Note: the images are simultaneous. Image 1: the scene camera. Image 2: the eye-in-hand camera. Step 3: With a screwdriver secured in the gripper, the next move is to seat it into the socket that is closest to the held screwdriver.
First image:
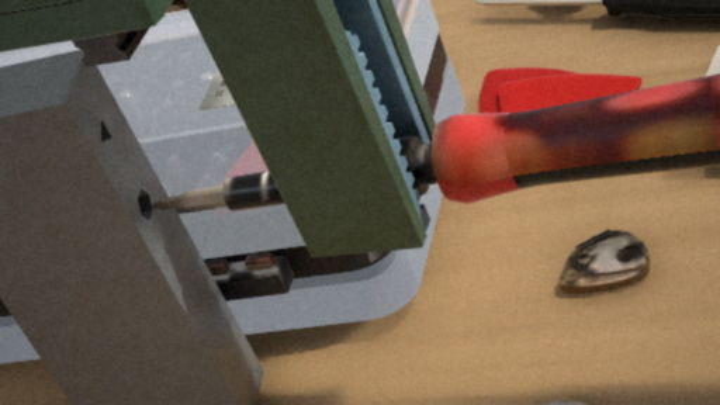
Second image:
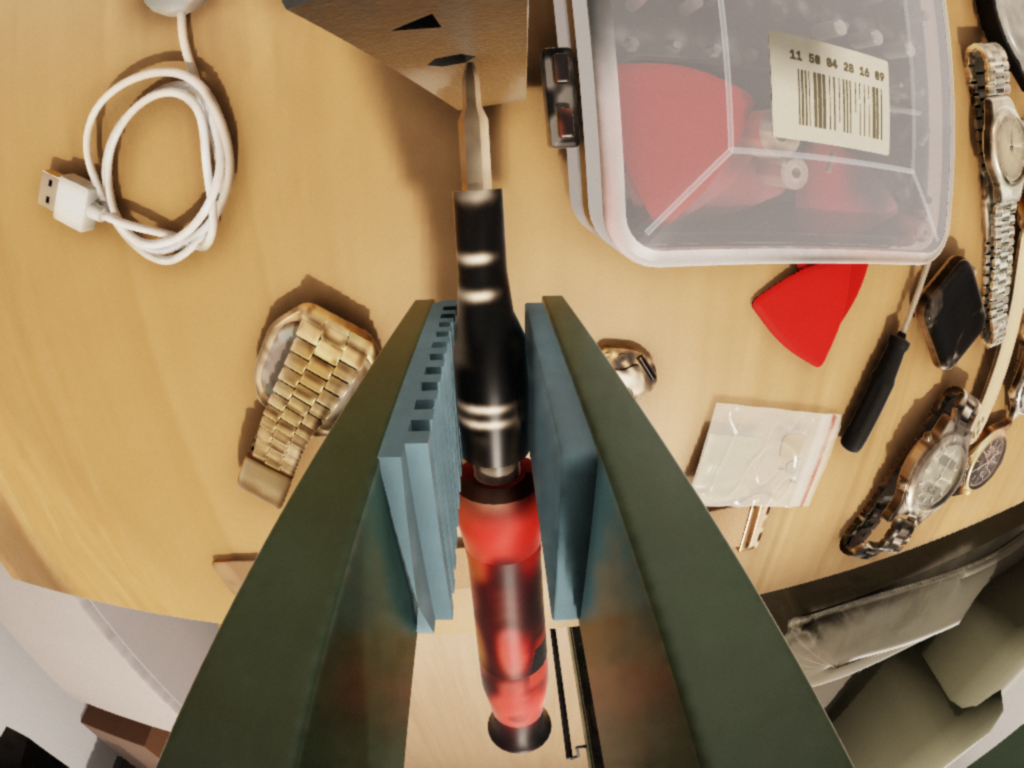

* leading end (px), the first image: (153,206)
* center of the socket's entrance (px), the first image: (145,204)
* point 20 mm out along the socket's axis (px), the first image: (233,188)
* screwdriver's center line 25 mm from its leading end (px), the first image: (259,190)
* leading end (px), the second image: (469,62)
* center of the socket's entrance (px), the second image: (451,60)
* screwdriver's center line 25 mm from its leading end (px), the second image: (480,235)
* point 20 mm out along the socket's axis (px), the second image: (473,200)
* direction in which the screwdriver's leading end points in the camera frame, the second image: [-0.05, -0.91, -0.42]
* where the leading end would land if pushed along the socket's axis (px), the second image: (469,61)
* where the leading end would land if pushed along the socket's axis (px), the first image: (152,206)
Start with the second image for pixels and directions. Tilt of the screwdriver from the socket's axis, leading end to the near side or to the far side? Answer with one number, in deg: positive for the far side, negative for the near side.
1
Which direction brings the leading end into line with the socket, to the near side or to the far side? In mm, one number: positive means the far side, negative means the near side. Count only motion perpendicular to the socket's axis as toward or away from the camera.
-2.2
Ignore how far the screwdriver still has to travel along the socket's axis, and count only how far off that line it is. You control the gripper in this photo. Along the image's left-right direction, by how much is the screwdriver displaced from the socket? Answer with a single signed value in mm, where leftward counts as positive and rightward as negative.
-2.4 mm
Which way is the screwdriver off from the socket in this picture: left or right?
right
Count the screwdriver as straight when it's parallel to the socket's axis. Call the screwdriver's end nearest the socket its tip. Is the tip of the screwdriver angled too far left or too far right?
Too far right
